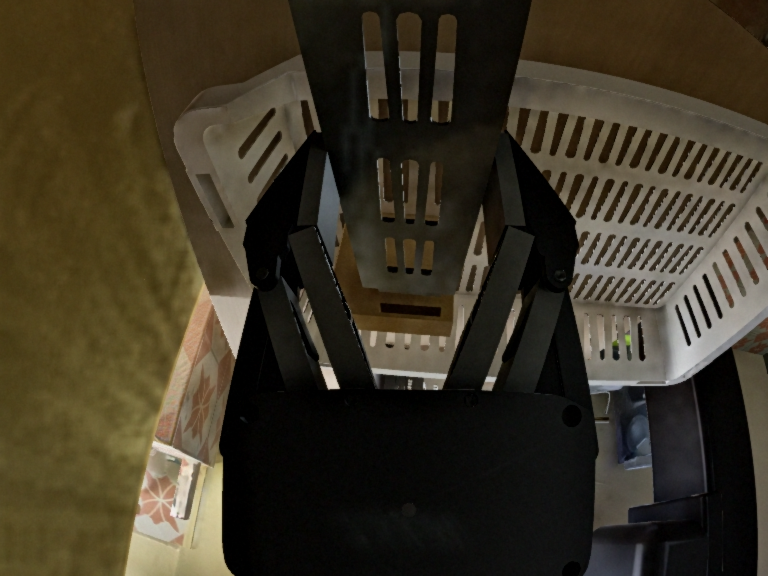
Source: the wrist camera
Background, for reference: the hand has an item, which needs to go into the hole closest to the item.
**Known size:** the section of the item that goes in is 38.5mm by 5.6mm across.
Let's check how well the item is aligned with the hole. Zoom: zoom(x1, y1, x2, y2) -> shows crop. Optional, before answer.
zoom(310, 90, 580, 360)
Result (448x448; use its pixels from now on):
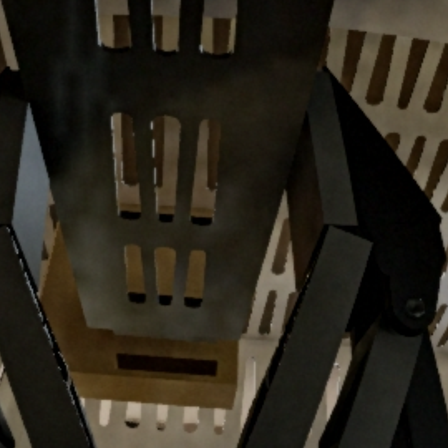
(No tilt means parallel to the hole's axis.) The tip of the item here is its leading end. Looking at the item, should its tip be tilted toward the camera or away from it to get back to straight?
toward
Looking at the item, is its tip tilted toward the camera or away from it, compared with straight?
away
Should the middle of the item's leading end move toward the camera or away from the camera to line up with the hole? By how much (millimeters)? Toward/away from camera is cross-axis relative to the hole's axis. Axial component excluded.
5.0 mm toward
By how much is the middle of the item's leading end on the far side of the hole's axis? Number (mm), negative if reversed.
5.0
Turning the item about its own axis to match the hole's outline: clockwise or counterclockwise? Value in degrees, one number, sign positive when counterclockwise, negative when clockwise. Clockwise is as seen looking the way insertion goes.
1
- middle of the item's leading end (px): (165, 331)
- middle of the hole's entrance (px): (166, 364)
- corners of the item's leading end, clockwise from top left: (115, 320), (218, 329), (217, 343), (113, 334)
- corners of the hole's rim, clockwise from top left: (116, 353), (217, 360), (217, 376), (114, 368)
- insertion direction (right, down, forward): [0.05, 0.55, 0.84]
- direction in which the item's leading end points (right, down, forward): [0.05, 0.37, 0.93]
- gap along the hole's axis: 15.7 mm
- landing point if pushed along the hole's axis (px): (165, 353)
